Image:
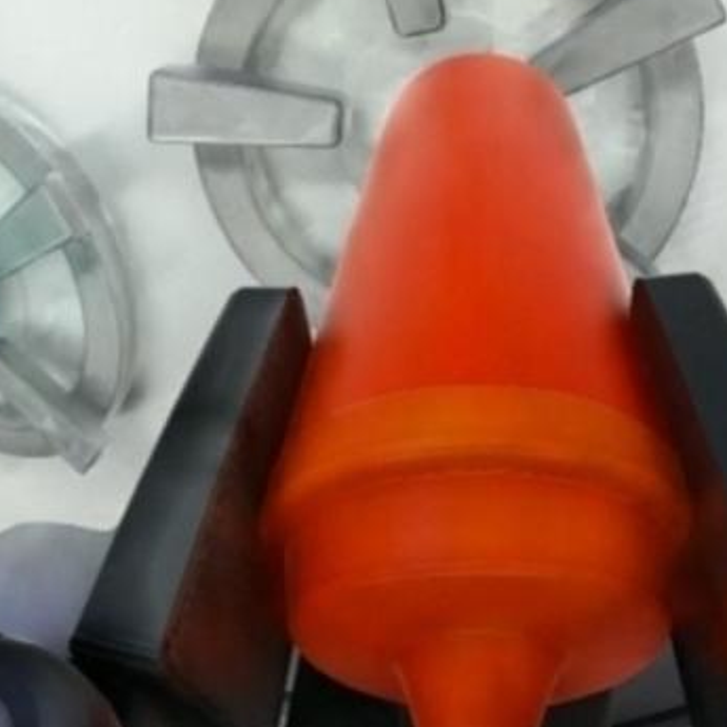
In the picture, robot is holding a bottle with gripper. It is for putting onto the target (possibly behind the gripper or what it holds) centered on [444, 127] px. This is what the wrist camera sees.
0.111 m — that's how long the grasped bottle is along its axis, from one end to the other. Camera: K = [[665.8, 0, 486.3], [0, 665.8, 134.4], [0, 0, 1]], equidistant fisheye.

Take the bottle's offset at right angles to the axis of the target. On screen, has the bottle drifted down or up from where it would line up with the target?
Up
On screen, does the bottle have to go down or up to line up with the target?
Down
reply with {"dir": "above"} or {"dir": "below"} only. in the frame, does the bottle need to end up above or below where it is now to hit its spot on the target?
{"dir": "below"}
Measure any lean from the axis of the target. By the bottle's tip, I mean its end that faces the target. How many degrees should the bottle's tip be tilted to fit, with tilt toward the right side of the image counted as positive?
-2°
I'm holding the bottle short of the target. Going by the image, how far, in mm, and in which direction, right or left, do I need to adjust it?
7.6 mm, left
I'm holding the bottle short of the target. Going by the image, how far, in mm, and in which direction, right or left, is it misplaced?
7.6 mm, right
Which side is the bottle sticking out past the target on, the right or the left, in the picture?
right
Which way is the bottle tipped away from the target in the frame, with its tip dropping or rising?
rising
